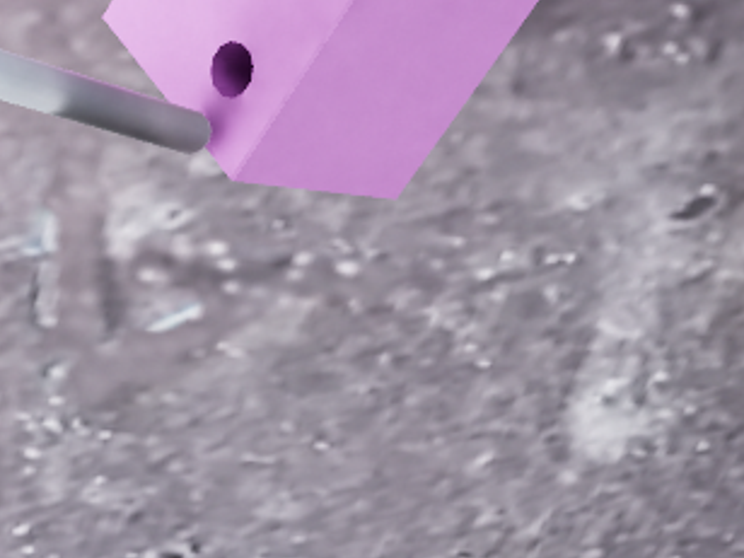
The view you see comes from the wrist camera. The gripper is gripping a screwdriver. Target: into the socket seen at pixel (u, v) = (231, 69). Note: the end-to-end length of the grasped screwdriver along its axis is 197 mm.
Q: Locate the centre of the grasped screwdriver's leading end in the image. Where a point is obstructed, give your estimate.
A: (200, 135)
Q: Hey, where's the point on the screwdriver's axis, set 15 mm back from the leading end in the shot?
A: (106, 105)
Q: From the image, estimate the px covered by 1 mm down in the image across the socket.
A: 8.6
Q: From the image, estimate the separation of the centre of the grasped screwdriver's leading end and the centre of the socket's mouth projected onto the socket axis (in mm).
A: 0.2 mm
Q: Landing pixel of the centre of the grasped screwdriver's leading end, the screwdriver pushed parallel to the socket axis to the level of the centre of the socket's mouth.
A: (201, 135)
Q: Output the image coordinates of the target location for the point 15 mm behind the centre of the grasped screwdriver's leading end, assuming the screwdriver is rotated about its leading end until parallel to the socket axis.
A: (102, 122)
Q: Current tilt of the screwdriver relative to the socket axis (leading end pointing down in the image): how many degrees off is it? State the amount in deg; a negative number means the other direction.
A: +8
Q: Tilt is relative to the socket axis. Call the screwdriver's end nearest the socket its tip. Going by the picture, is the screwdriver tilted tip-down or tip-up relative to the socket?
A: tip-down
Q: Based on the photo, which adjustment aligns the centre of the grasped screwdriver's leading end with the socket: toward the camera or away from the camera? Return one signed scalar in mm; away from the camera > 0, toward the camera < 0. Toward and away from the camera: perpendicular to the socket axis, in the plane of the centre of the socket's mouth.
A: -3.5
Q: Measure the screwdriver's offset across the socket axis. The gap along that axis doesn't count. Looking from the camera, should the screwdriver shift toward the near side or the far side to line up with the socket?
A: Near side
